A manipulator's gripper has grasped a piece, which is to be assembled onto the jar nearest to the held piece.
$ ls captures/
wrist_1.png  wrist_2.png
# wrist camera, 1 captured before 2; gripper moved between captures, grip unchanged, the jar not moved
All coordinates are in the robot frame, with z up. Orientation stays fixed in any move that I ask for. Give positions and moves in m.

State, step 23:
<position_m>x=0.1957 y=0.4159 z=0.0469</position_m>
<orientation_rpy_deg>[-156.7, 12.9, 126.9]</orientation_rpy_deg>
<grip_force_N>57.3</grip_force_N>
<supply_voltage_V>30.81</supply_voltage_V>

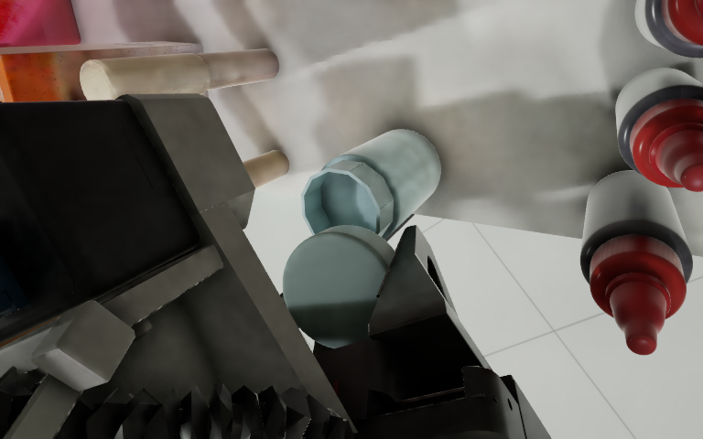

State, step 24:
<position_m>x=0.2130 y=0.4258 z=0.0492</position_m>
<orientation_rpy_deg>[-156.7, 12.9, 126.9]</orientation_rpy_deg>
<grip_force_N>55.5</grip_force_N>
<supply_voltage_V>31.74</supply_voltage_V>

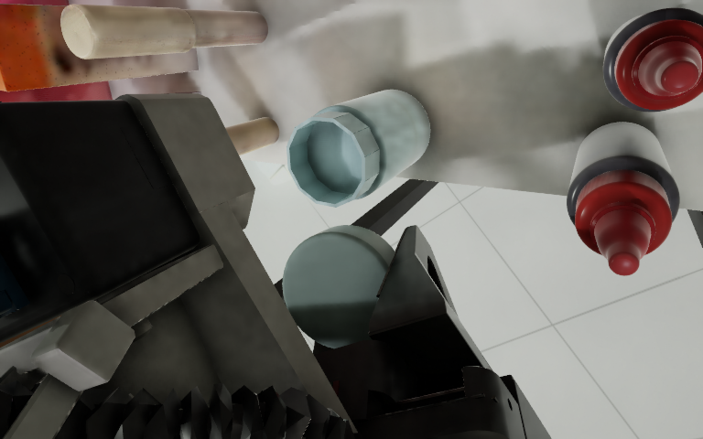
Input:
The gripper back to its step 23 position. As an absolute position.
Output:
x=0.1957 y=0.4159 z=0.0469
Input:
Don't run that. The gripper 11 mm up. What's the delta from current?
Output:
x=0.0000 y=0.0000 z=0.0110
